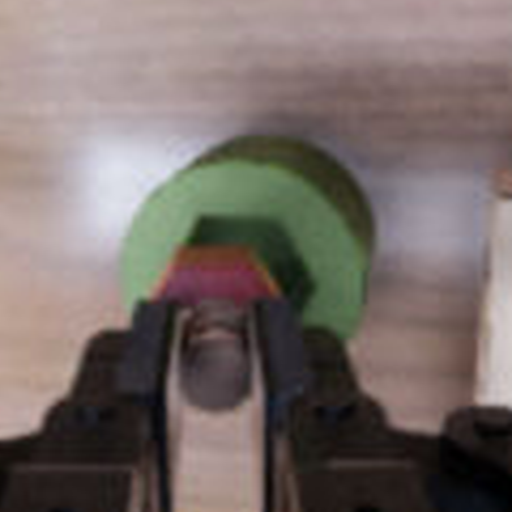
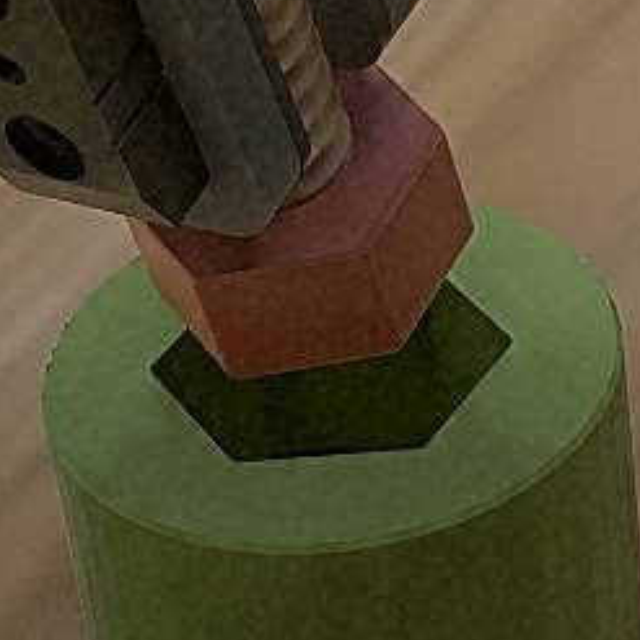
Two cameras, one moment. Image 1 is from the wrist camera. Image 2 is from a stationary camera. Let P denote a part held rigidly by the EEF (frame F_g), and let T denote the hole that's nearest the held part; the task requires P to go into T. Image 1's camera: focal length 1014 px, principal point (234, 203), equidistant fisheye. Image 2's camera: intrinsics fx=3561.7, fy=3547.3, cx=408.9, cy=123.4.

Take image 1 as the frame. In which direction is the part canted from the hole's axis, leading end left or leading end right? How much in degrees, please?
13° left

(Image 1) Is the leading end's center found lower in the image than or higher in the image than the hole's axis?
lower

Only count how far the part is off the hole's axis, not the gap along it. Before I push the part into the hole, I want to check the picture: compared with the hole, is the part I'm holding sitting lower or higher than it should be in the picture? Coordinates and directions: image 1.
lower

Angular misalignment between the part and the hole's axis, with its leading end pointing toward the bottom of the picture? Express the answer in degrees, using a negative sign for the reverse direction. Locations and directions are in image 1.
-1
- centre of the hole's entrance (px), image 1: (239, 283)
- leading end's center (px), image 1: (215, 305)
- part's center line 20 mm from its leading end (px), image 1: (215, 347)
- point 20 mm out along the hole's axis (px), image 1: (215, 319)
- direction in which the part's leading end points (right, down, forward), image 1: [-0.02, -0.24, 0.97]
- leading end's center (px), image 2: (315, 262)
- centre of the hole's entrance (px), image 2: (330, 355)
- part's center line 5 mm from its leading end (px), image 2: (299, 220)
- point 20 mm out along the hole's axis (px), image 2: (300, 147)
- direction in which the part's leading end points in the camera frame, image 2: [0.22, 0.69, 0.69]
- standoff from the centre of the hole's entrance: 6.2 mm
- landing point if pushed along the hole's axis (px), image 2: (324, 325)
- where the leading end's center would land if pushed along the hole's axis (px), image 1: (222, 294)

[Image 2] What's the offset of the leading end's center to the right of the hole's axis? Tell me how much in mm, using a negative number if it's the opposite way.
-0.1
